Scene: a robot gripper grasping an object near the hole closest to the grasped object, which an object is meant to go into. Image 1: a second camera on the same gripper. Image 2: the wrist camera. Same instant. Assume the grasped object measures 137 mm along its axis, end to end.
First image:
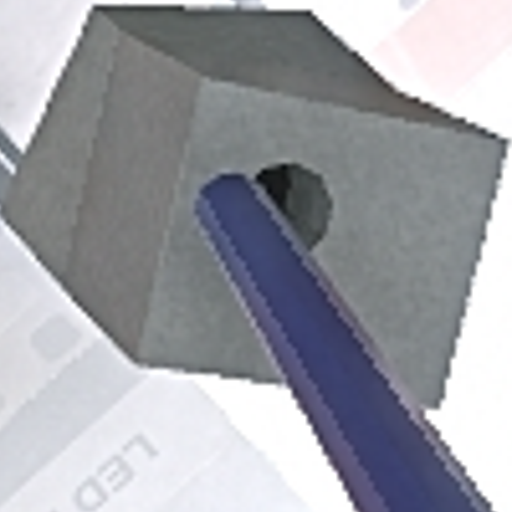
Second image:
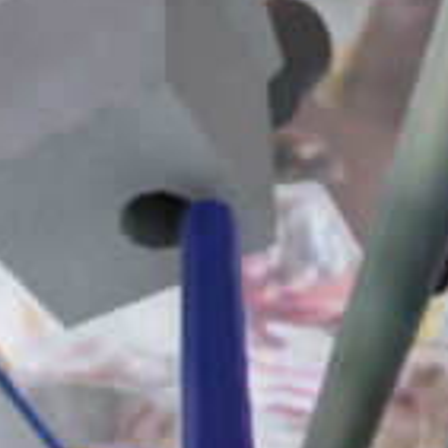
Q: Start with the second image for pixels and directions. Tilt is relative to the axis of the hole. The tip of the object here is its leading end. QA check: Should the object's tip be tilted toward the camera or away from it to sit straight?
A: The tip should be tilted 9° toward the camera.

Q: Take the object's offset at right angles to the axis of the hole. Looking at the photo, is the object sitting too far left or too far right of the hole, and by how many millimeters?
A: Too far right, 7.0 mm

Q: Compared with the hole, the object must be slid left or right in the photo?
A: Left

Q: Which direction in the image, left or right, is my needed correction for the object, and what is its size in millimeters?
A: Left, 7.0 mm

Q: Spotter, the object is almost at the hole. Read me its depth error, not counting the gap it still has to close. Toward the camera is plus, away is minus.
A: +3.7 mm

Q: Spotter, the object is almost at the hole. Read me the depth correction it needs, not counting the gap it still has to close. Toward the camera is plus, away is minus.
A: -3.7 mm
